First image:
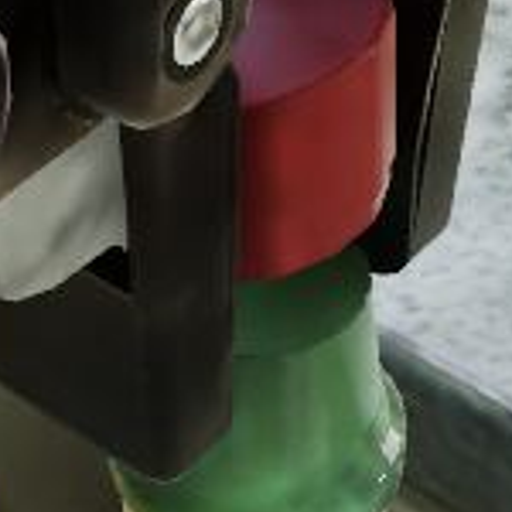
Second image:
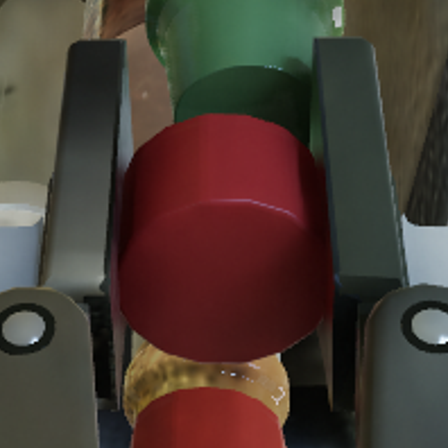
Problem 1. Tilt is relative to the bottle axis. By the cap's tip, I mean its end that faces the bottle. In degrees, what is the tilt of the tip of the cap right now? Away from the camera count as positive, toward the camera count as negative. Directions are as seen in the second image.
+5°
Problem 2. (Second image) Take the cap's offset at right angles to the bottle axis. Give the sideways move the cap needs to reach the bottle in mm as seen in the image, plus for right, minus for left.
+3 mm
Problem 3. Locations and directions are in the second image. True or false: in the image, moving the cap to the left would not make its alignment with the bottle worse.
False
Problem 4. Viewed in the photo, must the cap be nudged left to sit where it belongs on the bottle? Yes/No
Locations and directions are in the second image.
No
